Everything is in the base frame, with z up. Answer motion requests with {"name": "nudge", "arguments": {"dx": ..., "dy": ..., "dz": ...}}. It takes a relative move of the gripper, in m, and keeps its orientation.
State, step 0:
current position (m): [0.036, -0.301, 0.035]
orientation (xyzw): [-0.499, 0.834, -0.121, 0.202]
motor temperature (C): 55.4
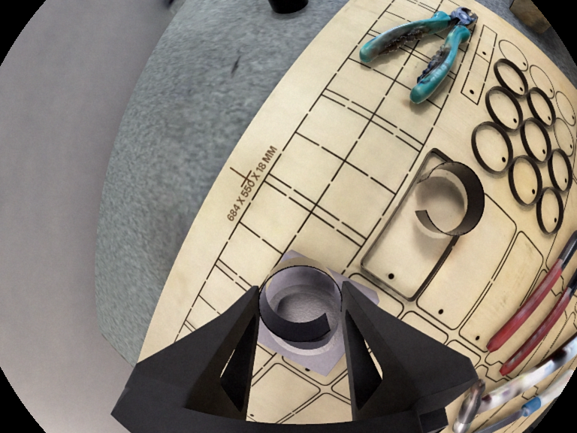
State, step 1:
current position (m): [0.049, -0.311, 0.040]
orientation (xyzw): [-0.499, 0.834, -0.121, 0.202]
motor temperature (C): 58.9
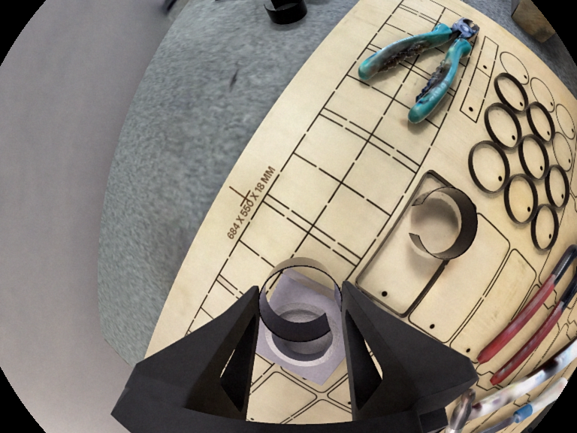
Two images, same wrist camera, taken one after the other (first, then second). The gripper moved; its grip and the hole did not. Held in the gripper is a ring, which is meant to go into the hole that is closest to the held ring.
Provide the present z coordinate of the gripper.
0.040
